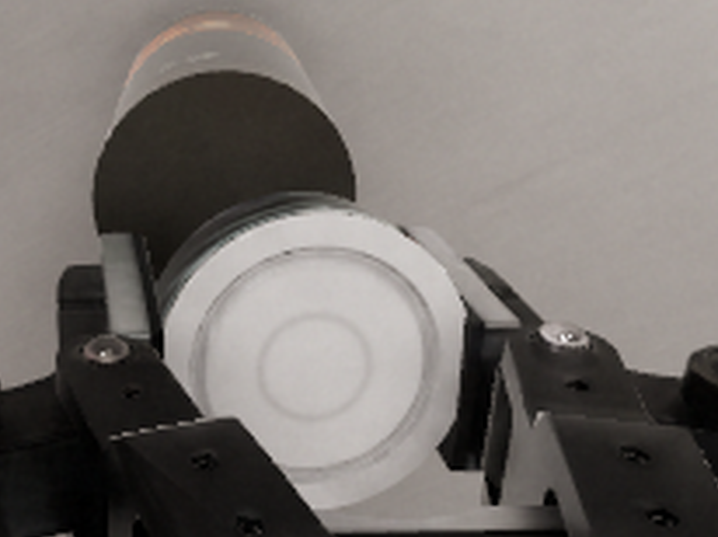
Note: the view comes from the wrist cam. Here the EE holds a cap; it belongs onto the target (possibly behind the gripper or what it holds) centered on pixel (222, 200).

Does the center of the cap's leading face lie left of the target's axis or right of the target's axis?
right
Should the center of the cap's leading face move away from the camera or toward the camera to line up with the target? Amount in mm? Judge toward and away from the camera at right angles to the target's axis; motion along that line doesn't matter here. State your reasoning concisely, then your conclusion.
Leading end at [290, 333], target at [222, 200]
Gap along the axis ≈ 20.0 mm
Pushed straight on, it lands at [280, 282]
Its miss has a component of 89.2 px away from the camera
Scale that way ≈ 6.1 px/mm
Offset = 89.2 / 6.1 = 14.6 mm
Answer: 14.6 mm toward
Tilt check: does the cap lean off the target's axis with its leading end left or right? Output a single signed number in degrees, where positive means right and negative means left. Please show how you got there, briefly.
Leading end at [290, 333]
10 mm back along its center line: [309, 360]
If it were straight, that would be at [296, 364]
The difference has a component of 13.1 px right
At about 7.87 px/mm, that's 13.1 / 7.87 = 1.7 mm
Its tail end leans asin(1.7 / 10) = 10° that way, so its leading end points left
Answer: -10
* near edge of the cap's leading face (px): [270, 194]
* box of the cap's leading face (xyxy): [146, 192, 434, 466]
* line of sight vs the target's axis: 16°
